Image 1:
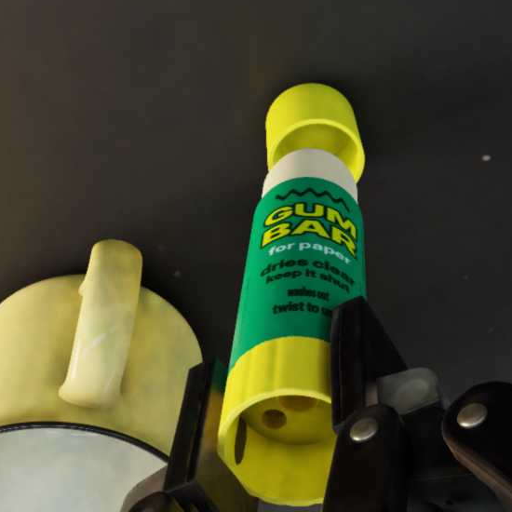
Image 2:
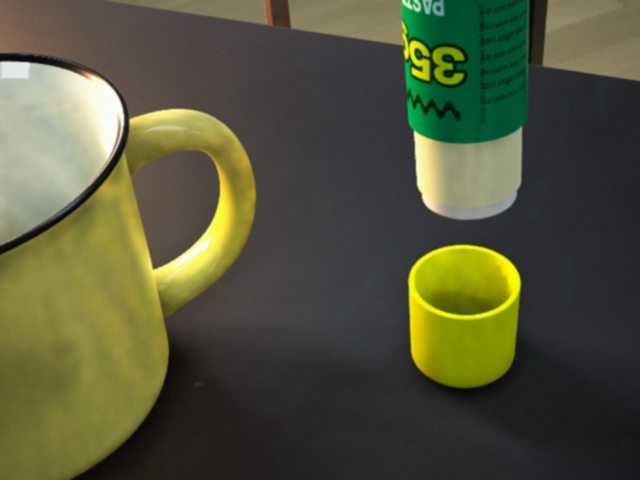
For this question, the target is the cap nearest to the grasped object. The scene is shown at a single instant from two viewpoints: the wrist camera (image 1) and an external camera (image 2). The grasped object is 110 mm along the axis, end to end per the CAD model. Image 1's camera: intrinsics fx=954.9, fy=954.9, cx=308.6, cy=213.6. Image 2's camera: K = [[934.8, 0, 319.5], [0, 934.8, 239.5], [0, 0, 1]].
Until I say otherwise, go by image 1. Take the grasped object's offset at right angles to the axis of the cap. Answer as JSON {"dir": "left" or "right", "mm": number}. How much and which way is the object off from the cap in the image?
{"dir": "left", "mm": 2.7}
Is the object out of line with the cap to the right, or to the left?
left
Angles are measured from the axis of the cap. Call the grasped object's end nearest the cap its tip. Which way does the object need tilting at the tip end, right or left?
Left
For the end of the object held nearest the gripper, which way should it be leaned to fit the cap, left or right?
right
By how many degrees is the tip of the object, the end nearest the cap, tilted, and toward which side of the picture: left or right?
5.1° to the right
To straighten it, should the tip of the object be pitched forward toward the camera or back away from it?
The tip should be pitched forward toward the camera.
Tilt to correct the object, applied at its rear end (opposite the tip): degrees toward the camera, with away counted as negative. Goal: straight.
-3.9°
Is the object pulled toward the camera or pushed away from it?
pulled
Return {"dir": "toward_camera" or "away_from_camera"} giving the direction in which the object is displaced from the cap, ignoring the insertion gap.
{"dir": "toward_camera"}
